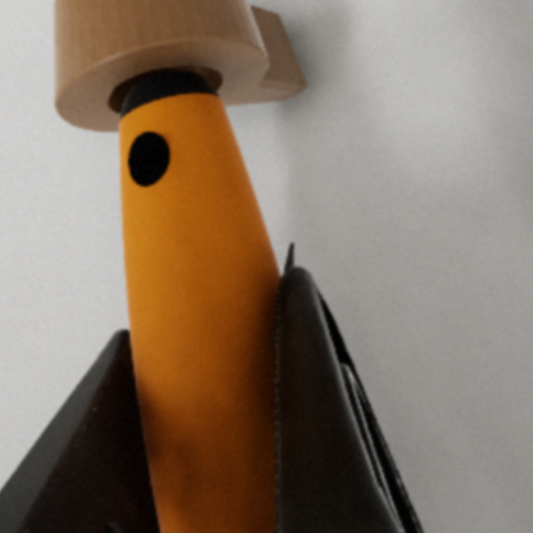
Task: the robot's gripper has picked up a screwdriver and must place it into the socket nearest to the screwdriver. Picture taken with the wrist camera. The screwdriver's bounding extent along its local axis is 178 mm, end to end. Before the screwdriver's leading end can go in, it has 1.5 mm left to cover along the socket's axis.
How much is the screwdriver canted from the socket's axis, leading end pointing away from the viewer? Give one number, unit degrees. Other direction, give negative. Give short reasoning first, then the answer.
If it were straight, the screwdriver would be seen about 68° from end-on
It's seen about 69° from end-on
Its back end leans 69 - 68 = 1° away from the viewer, so its leading end points toward the viewer
=> -1
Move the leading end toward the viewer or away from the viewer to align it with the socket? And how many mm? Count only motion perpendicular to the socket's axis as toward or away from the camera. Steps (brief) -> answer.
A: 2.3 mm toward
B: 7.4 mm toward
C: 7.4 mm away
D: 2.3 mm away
Leading end at x=166, y=87, socket at x=166, y=93
Gap along the axis ≈ 1.5 mm
Pushed straight in, it lands at x=165, y=80
Its miss has a component of 12.3 px toward the viewer
Scale that way ≈ 1.67 px/mm
Offset = 12.3 / 1.67 = 7.4 mm
=> C
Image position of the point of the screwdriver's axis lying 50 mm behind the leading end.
x=227, y=409
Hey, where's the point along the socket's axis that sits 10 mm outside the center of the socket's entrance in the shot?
x=174, y=136
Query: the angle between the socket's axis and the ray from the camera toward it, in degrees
69°
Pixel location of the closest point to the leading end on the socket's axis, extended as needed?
x=167, y=99
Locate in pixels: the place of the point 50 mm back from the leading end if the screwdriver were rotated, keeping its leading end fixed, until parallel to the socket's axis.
x=226, y=410
